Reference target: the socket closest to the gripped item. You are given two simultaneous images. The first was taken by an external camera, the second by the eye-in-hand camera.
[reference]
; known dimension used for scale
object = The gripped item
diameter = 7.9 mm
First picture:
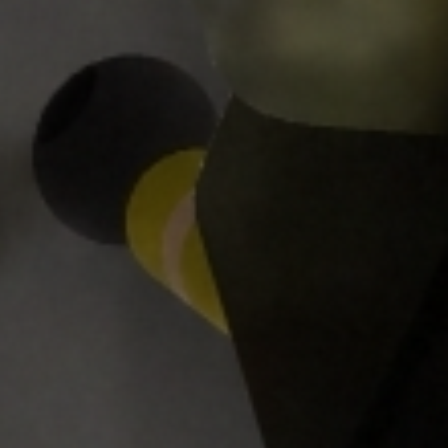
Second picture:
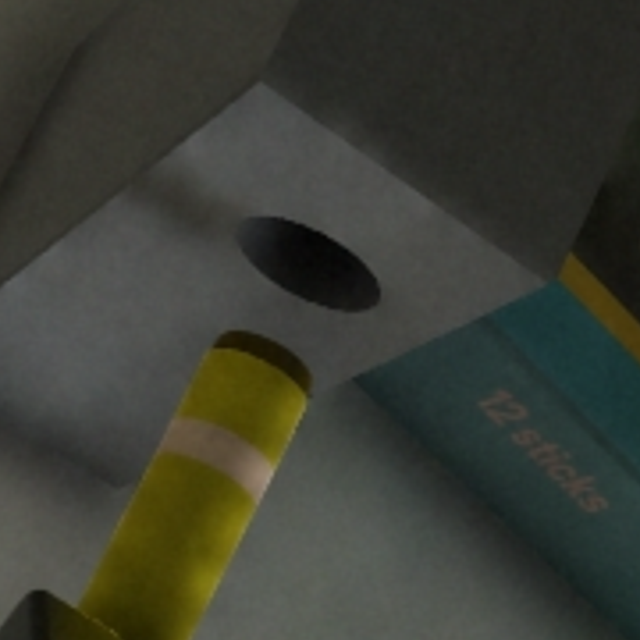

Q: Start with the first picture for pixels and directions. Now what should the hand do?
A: Shift the gripped item 0.0017 m up in the image. Then slide it straight in.

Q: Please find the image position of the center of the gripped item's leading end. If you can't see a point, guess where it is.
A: x=183, y=209

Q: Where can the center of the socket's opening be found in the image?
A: x=128, y=151

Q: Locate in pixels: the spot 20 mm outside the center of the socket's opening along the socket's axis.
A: x=257, y=244

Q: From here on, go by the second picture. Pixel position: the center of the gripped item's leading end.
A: x=267, y=357

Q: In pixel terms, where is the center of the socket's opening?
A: x=307, y=264

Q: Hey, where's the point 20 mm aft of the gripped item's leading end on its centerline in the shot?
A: x=144, y=602

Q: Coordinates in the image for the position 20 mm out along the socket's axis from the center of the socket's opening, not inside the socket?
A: x=186, y=507

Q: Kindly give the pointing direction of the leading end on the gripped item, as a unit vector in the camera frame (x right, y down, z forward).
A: [0.41, -0.88, 0.25]

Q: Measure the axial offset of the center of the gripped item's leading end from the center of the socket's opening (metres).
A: 0.0068 m

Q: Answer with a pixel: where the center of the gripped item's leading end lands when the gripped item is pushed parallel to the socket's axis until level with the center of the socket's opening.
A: x=307, y=276

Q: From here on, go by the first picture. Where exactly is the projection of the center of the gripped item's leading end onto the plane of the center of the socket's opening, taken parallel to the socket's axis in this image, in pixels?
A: x=141, y=178
